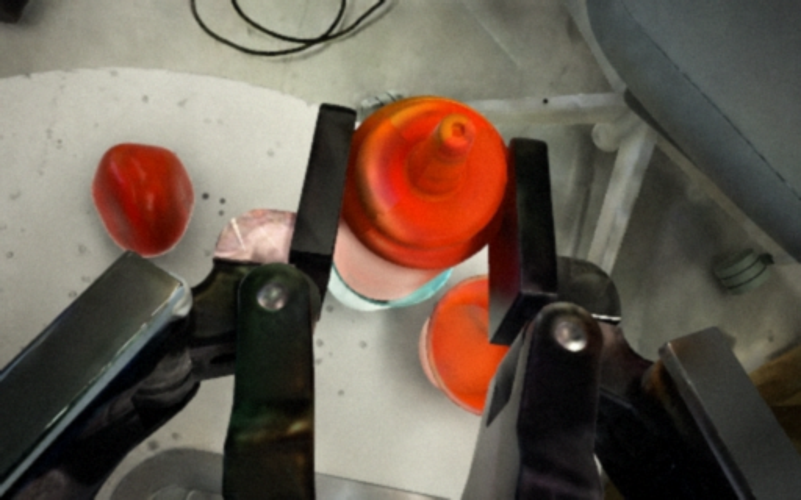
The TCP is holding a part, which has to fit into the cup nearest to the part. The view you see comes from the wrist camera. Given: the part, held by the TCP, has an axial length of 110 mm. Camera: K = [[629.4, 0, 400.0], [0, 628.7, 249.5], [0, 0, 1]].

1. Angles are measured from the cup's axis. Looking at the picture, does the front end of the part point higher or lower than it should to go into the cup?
higher

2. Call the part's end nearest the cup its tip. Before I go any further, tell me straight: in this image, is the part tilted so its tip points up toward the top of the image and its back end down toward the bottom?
Yes

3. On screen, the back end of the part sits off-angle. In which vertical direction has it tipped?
Down

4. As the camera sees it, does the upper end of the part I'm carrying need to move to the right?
Yes

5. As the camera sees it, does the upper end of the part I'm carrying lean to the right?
No

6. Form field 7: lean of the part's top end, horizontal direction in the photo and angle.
Left, 5°

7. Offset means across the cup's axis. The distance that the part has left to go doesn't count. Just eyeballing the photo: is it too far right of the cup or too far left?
It's too far left.

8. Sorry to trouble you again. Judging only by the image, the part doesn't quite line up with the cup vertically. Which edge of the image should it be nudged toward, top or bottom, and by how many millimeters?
Top, 7 mm

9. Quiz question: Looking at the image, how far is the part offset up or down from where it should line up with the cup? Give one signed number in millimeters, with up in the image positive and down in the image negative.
-7 mm

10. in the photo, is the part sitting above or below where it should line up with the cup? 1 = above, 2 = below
2
